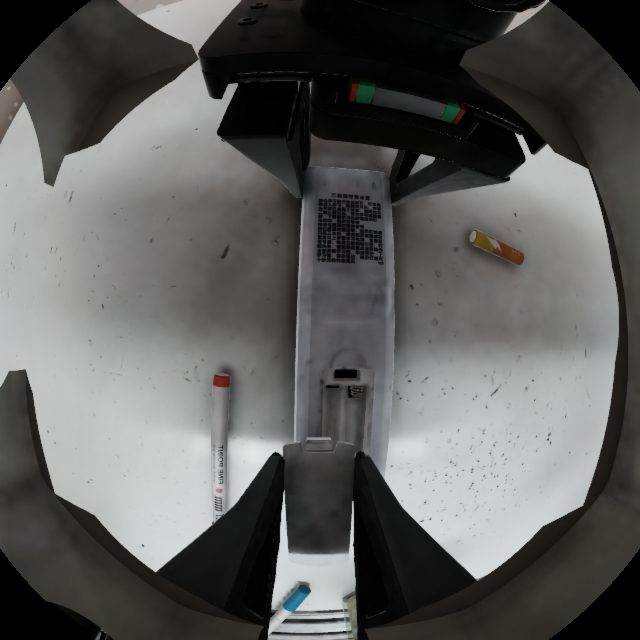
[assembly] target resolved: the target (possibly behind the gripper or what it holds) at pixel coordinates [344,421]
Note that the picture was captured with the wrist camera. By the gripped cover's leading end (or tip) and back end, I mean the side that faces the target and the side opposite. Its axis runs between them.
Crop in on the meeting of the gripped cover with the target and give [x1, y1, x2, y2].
[140, 240, 490, 590]
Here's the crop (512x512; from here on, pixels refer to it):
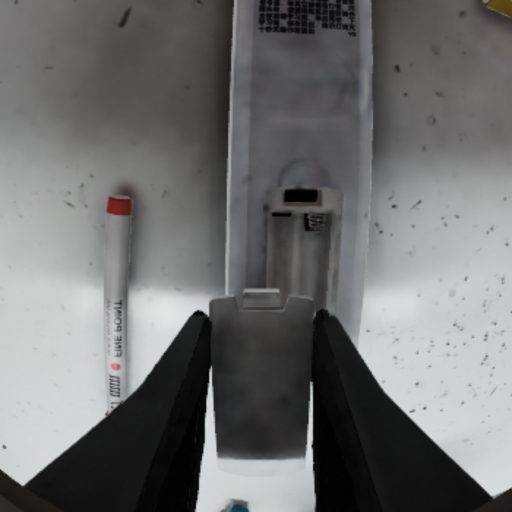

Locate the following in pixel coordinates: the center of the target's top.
(298, 265)

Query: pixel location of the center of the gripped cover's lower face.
(261, 291)

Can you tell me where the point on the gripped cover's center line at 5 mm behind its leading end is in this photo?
(261, 297)

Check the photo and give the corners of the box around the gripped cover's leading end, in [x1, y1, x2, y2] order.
[243, 287, 278, 295]

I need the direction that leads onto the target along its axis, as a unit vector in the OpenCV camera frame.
[-0.06, 0.03, 1.00]

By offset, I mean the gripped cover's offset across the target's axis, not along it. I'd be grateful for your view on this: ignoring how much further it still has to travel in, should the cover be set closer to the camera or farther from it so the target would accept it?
farther

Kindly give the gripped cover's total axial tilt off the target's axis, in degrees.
4°
